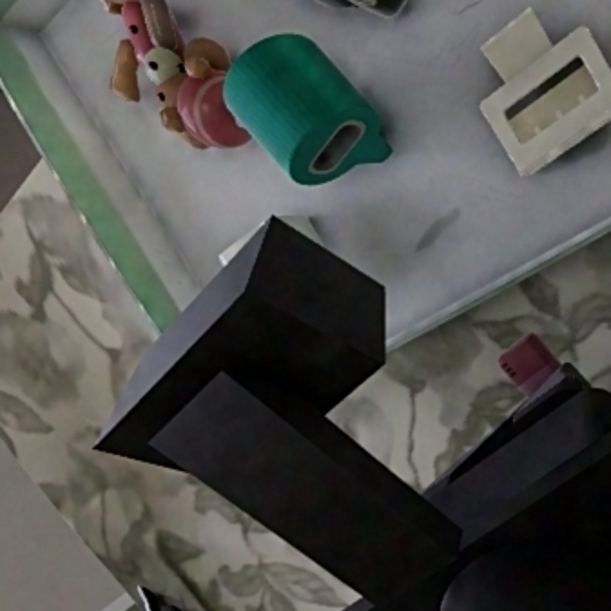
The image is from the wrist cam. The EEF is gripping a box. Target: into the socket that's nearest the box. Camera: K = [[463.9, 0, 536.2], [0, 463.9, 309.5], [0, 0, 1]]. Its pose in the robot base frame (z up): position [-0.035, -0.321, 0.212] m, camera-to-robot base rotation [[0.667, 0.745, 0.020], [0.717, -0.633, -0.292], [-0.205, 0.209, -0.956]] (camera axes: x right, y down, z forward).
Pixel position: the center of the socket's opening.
[337, 148]
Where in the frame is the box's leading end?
[513, 345]
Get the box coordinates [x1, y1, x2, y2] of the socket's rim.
[312, 124, 361, 170]
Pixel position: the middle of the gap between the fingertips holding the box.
[557, 390]
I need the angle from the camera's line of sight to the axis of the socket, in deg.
63°
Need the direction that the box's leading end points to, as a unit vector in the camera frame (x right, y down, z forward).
[-0.65, -0.75, -0.11]
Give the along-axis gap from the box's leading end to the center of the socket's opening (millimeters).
103.1 mm
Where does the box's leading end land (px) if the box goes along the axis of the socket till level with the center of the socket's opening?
[346, 159]
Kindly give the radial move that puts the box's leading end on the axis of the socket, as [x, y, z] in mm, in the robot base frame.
[0.0, 4.5, 10.4]
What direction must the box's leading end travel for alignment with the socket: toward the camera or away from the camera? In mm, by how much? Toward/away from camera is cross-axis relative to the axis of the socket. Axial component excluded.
toward, 11.3 mm
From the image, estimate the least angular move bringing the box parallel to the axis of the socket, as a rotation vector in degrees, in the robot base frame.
[0, -5, 2]
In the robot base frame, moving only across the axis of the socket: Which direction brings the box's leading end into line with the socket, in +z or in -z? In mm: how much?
+z, 10.4 mm
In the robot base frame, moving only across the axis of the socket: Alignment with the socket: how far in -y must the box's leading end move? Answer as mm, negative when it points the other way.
-4.5
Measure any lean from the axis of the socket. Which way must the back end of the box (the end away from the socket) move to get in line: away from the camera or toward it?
Toward it
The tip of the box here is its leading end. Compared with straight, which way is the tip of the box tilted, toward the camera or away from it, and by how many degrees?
Toward the camera, 5°
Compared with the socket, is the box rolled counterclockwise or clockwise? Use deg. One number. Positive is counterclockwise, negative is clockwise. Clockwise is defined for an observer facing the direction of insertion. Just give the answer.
-1
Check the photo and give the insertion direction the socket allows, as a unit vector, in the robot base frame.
[-1.00, 0.00, 0.00]
